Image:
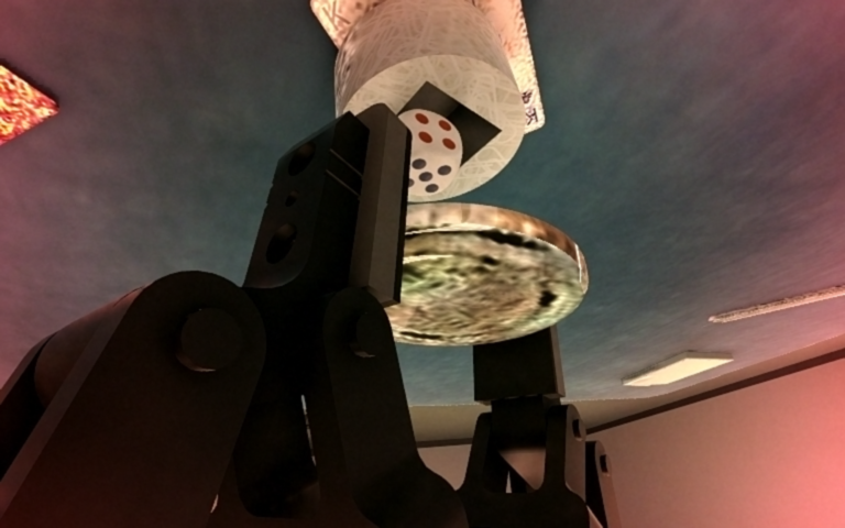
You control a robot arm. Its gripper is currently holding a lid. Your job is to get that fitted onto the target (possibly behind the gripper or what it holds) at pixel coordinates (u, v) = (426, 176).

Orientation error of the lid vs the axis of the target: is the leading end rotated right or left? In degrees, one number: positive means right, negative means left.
9

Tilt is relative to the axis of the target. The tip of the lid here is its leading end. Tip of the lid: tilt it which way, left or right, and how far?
9° to the left

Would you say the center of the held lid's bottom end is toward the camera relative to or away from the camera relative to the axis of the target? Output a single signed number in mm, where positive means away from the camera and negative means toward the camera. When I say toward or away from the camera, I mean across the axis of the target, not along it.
-3.8

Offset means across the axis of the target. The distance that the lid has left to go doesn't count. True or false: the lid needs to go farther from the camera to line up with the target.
True

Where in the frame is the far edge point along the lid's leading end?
[453, 333]

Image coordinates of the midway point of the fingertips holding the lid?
[448, 225]

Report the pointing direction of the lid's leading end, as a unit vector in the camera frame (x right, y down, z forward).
[0.03, -0.87, 0.50]

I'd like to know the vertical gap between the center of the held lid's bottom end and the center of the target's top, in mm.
36.0 mm

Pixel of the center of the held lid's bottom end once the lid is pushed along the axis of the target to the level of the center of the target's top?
[424, 167]

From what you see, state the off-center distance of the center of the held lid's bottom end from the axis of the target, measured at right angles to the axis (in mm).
3.8 mm
